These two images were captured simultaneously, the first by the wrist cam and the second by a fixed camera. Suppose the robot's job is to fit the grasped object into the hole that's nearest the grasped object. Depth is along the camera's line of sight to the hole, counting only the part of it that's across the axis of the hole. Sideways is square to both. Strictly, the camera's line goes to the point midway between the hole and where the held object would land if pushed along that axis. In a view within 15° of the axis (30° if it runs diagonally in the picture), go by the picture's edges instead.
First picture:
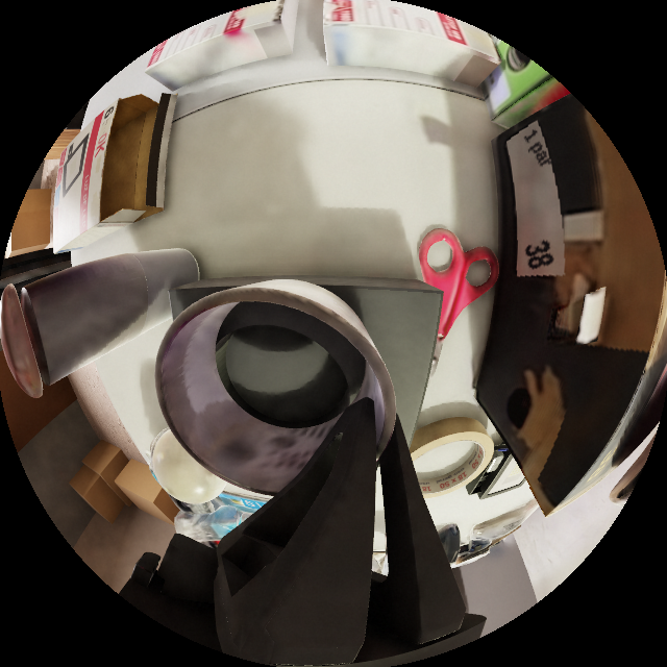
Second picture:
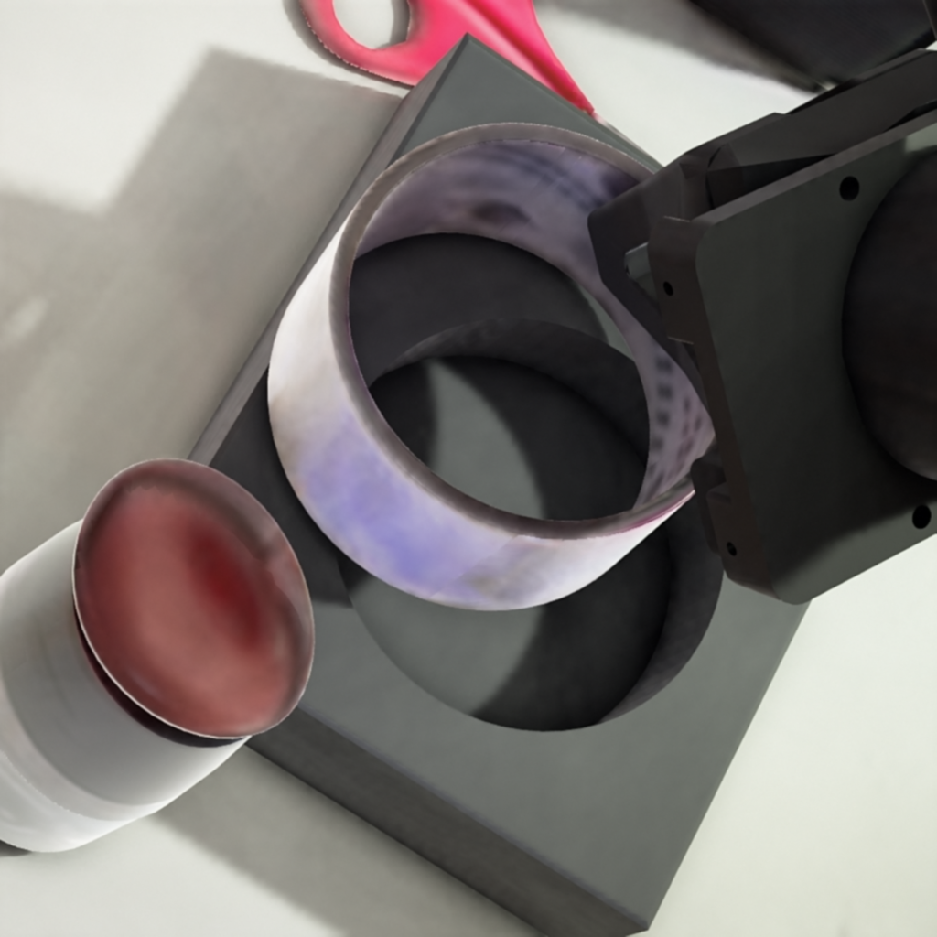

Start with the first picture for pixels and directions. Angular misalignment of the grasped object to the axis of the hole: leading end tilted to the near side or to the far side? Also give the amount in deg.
Far side, 5°

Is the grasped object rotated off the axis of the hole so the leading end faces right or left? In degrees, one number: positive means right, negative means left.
-1

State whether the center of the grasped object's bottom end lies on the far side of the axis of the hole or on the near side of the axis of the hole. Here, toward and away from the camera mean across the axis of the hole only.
Near side

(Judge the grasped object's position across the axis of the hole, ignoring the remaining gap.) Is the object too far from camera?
No
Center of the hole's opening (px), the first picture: (273, 397)
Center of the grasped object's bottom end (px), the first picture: (286, 366)
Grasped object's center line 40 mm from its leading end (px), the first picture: (265, 418)
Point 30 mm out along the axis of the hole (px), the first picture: (255, 436)
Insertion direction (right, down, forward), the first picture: [0.05, -0.35, 0.94]
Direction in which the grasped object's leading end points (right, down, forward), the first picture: [-0.01, -0.28, 0.96]
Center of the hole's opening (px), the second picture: (532, 522)
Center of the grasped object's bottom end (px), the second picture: (470, 410)
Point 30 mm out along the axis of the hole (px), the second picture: (592, 484)
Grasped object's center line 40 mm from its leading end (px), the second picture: (541, 333)
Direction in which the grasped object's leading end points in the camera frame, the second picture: [-0.32, 0.33, 0.89]
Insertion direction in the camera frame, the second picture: [-0.35, 0.24, 0.90]
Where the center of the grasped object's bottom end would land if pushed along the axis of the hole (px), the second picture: (461, 416)
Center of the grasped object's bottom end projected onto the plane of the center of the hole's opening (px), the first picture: (288, 362)
